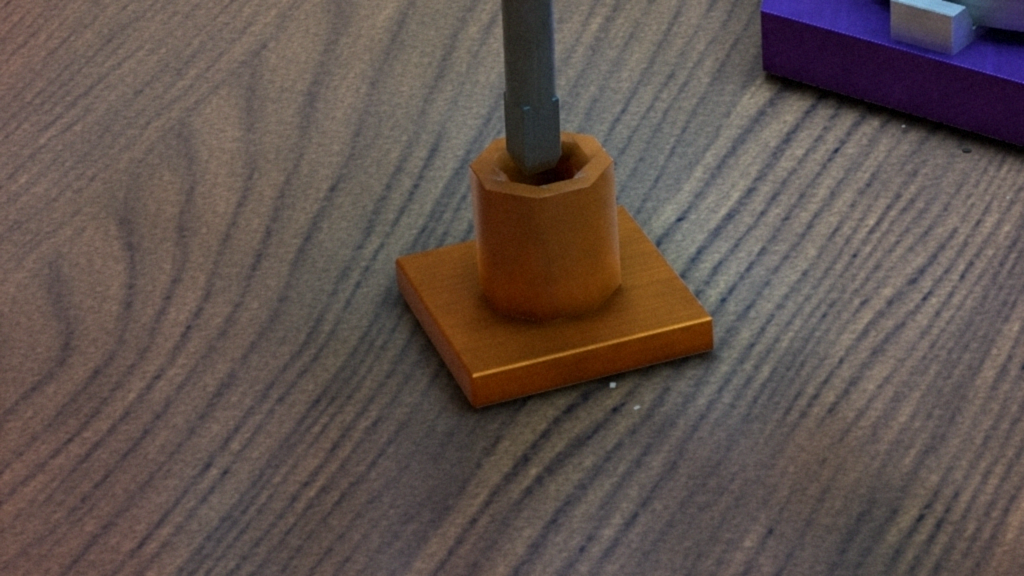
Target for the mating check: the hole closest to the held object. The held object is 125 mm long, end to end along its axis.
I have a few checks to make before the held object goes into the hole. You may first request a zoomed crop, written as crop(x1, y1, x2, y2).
crop(400, 10, 620, 230)
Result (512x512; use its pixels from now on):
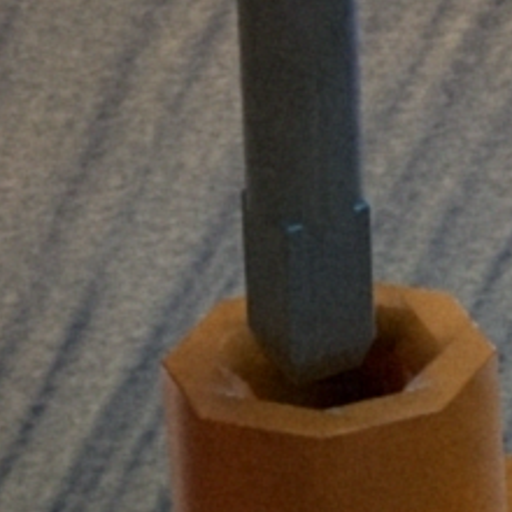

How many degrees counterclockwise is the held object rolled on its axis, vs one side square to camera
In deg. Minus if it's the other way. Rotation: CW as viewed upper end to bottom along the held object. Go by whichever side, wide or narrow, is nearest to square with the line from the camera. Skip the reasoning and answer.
28

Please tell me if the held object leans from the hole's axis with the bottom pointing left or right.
Left

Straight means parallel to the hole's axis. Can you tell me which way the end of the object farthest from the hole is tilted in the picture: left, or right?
Right

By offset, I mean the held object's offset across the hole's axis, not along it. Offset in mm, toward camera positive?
3.1 mm

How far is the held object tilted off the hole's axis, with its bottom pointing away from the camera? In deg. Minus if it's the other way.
3

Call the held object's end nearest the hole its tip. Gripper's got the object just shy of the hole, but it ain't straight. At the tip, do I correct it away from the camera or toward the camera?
Toward

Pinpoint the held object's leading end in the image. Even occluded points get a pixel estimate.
(312,361)

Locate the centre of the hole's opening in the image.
(328,353)

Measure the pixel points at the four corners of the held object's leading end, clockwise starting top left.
(255,354), (328,330), (370,368), (296,393)

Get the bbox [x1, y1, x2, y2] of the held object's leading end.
[255, 330, 370, 393]

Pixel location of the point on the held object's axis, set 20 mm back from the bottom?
(303,153)

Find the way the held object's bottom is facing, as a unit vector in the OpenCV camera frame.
[0.04, 0.83, 0.56]

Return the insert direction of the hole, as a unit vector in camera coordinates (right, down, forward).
[0.07, 0.86, 0.51]

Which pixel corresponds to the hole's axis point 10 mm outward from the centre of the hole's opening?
(320,247)

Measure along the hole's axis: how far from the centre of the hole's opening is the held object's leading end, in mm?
1.1 mm

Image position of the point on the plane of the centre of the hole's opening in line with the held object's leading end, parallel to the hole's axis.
(313,373)

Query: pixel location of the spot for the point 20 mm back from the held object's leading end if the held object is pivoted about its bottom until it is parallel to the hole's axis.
(295,146)
